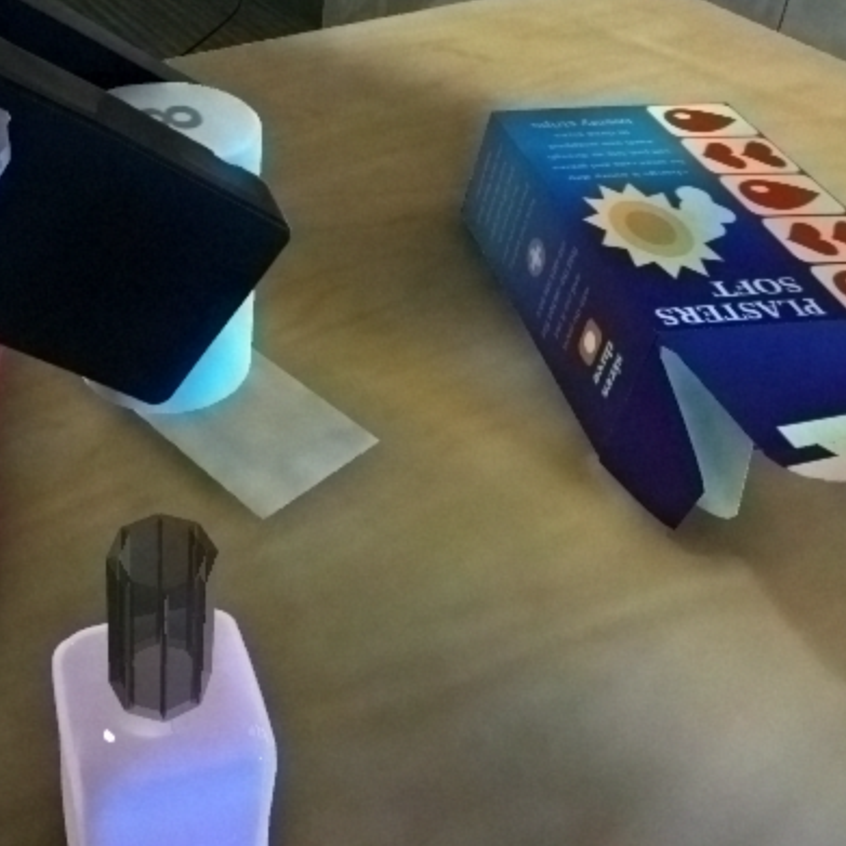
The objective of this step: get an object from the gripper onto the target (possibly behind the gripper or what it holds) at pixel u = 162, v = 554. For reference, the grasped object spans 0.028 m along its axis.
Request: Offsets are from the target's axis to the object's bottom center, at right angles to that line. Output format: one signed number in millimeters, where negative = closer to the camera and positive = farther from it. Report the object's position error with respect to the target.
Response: -3.3
